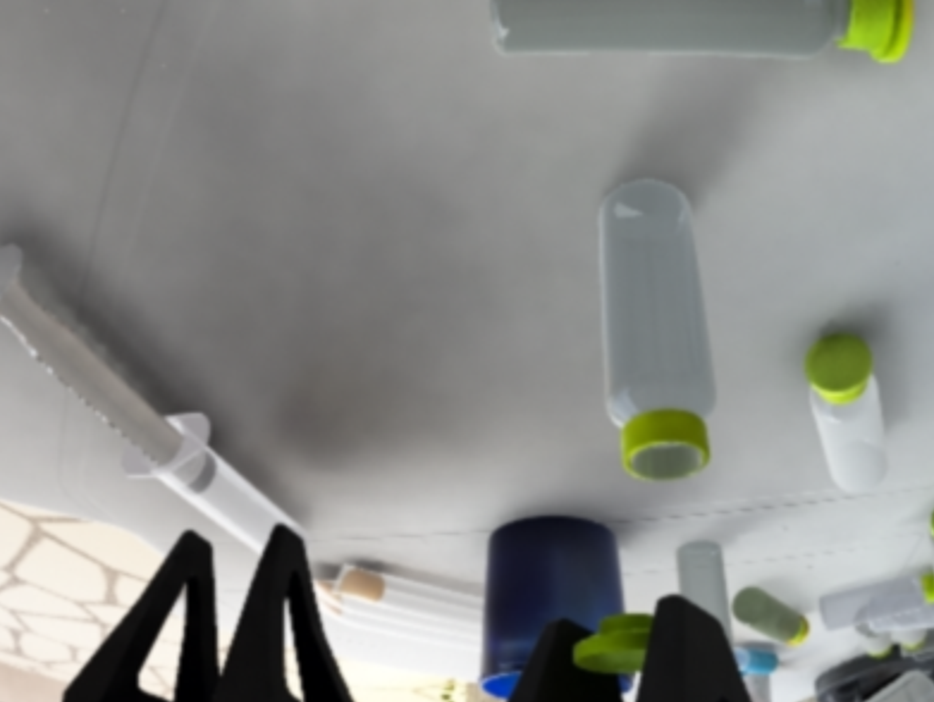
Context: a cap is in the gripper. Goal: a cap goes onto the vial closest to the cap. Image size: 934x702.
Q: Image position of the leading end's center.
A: x=630, y=621
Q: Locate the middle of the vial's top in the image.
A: x=666, y=462
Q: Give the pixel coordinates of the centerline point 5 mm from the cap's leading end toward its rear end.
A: x=632, y=652
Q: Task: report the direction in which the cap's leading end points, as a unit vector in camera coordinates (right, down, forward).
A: [-0.07, -0.84, 0.54]
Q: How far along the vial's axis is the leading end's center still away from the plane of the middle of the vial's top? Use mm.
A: 25 mm
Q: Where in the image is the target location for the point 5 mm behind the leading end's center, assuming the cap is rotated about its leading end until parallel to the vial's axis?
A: x=632, y=652
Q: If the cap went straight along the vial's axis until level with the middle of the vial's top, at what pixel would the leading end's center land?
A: x=621, y=475
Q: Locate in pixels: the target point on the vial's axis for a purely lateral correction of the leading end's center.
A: x=680, y=610
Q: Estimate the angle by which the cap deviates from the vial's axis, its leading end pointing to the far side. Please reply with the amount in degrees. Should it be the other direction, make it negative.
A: -2
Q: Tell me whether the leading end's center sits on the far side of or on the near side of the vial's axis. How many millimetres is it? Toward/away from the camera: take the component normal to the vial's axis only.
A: 3 mm to the far side
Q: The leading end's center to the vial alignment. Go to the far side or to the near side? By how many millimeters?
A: 3 mm to the near side
